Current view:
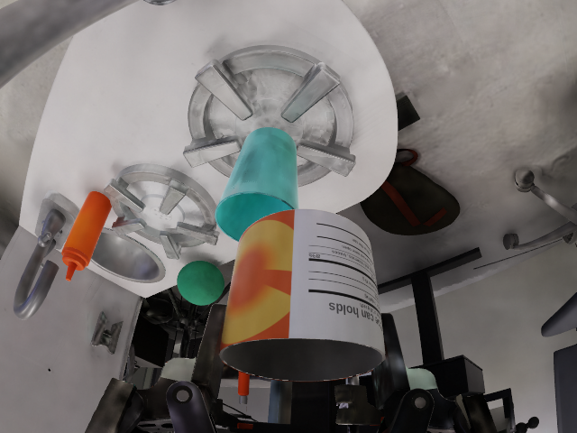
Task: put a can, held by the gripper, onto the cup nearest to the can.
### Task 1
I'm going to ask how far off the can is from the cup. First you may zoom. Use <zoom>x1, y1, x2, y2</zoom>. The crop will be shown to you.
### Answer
<zoom>160, 100, 440, 380</zoom>
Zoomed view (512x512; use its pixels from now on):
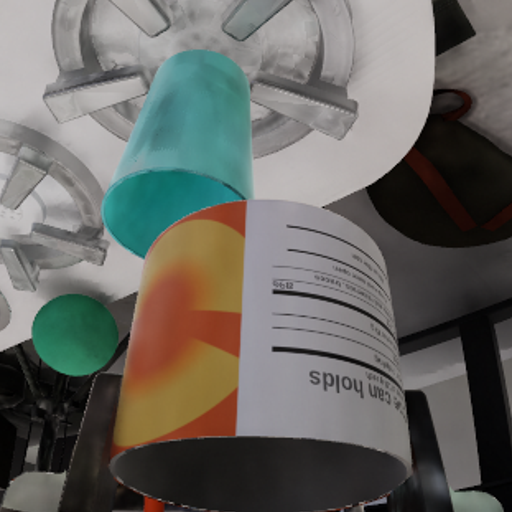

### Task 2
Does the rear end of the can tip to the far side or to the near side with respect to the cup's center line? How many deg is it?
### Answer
4.0 degrees to the near side

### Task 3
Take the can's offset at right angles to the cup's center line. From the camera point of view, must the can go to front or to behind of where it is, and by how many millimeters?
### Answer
To behind, 8.9 mm

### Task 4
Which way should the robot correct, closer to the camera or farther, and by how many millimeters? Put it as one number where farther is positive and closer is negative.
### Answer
+8.9 mm

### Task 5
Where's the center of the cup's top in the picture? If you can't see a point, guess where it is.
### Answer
[178, 224]

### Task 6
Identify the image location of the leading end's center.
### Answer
[264, 282]

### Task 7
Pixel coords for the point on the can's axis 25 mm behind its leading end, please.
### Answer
[263, 366]

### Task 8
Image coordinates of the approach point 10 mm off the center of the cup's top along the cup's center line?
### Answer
[173, 251]

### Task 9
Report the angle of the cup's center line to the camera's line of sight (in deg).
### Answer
52.3

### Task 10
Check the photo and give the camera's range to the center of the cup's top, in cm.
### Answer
16.6 cm

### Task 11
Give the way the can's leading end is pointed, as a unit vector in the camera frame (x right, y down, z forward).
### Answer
[0.05, -0.72, 0.69]

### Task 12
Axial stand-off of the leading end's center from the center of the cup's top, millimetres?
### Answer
23.7 mm

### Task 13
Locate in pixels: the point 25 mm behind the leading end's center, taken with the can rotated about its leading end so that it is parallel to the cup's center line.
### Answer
[261, 369]

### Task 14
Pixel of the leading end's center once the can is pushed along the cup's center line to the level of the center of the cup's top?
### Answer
[266, 214]
